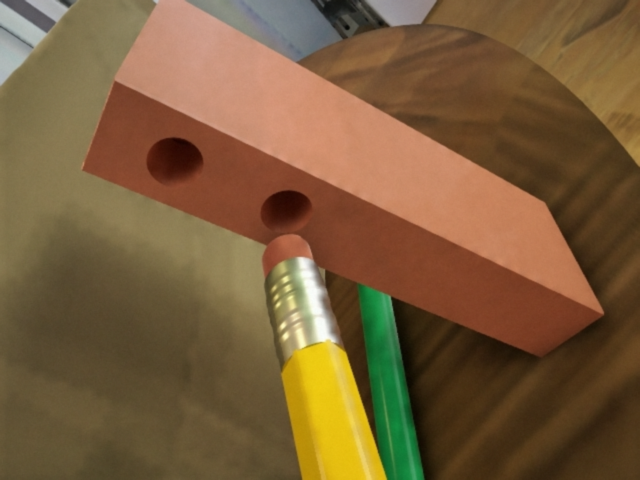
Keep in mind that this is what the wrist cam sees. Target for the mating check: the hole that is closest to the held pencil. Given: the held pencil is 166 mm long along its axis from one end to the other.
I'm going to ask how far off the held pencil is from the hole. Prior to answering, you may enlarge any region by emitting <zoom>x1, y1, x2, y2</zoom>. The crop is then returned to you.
<zoom>150, 70, 500, 420</zoom>
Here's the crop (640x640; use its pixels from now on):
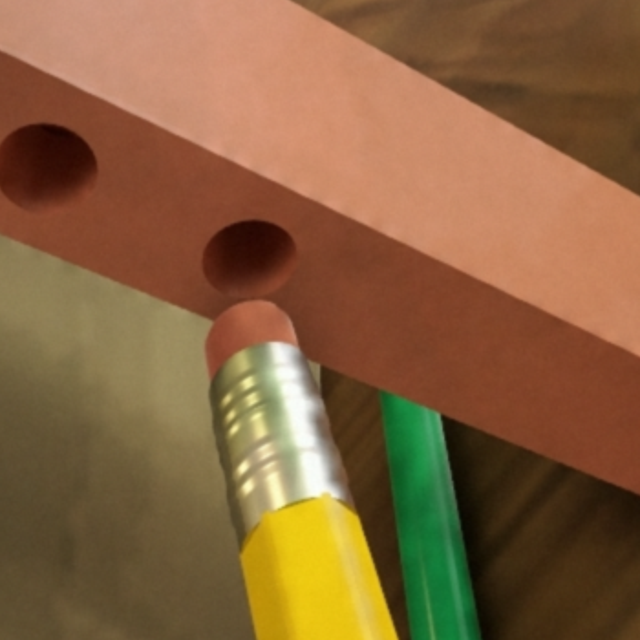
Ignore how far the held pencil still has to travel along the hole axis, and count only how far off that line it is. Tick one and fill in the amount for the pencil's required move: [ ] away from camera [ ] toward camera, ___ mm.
Away from camera, 3 mm
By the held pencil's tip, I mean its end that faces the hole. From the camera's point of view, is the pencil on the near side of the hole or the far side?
The near side.
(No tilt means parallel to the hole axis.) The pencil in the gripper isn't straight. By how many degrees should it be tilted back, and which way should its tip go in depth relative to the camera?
3°, tip toward the camera
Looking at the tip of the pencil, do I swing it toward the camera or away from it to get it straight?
Toward
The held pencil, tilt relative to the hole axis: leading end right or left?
Left
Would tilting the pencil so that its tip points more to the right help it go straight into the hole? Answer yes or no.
yes
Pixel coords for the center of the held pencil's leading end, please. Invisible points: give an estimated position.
[245, 330]
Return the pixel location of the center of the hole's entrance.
[249, 260]
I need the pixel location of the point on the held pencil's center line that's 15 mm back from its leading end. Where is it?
[288, 491]
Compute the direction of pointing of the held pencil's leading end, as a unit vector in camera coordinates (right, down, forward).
[-0.22, -0.63, 0.74]
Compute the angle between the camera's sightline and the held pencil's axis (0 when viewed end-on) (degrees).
42
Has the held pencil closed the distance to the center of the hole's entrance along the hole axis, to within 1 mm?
No
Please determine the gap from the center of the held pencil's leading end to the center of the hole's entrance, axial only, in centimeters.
1.1
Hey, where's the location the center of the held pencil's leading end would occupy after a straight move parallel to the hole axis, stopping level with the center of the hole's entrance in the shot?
[249, 235]
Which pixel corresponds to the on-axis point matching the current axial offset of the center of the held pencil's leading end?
[246, 356]
